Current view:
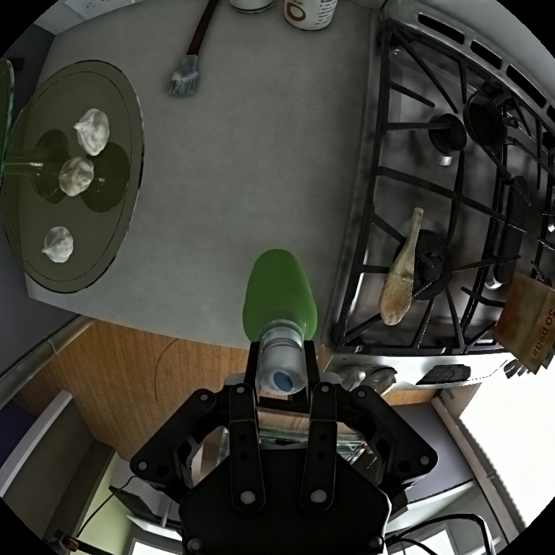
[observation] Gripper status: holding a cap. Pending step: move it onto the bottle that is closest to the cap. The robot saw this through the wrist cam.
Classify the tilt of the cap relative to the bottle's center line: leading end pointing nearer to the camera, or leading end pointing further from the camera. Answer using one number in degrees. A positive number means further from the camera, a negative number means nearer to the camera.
-8
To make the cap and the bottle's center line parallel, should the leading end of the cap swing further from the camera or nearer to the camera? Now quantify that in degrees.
8° further
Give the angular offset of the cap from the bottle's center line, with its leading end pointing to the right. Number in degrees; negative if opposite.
1
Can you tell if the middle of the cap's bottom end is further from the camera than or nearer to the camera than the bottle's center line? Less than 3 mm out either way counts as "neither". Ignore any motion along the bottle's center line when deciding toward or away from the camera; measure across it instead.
neither
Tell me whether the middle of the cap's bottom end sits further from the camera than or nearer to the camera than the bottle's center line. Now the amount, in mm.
1 mm nearer
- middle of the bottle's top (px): [282, 359]
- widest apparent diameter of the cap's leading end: 46 px
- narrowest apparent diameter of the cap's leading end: 31 px
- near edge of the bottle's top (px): [281, 343]
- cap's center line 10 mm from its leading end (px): [283, 373]
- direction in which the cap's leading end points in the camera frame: [0.01, -0.45, 0.89]
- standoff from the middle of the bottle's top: 4 mm
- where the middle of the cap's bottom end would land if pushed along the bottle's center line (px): [282, 358]
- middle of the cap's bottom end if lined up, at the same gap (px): [282, 363]
